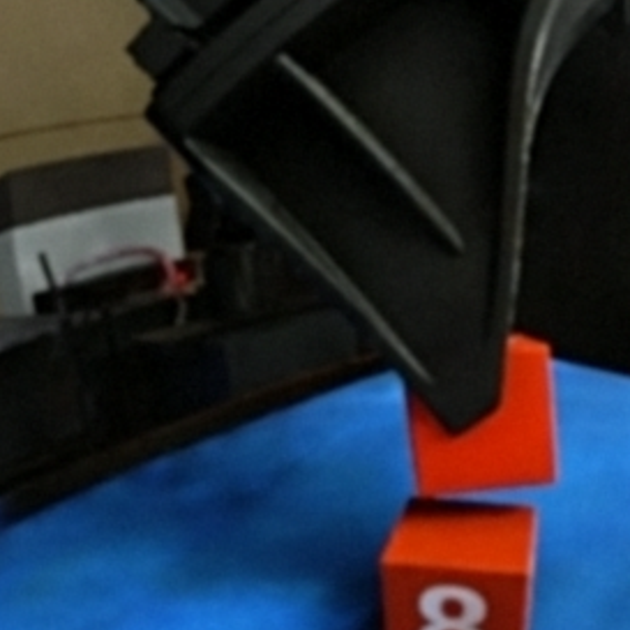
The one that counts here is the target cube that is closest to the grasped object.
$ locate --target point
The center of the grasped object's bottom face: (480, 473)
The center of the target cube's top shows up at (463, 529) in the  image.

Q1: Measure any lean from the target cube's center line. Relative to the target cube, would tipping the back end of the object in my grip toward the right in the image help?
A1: Yes
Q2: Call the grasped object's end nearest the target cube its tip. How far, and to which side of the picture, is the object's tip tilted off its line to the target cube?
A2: 5° to the right
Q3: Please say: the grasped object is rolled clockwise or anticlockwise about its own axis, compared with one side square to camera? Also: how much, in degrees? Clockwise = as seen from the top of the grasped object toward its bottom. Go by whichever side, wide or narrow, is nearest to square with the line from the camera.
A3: anticlockwise, 6°
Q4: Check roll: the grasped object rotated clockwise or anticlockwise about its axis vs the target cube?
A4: anticlockwise
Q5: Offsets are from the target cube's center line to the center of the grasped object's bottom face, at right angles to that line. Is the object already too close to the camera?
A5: No
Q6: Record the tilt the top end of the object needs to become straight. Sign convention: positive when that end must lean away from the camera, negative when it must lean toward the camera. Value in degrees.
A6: -8°
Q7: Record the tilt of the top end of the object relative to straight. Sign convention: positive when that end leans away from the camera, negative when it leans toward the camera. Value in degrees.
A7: 8°
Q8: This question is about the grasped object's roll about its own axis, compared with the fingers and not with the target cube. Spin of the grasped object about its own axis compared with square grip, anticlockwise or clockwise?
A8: anticlockwise
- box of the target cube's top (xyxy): [377, 494, 537, 572]
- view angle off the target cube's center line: 62°
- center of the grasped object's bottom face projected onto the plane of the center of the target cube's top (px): (480, 495)
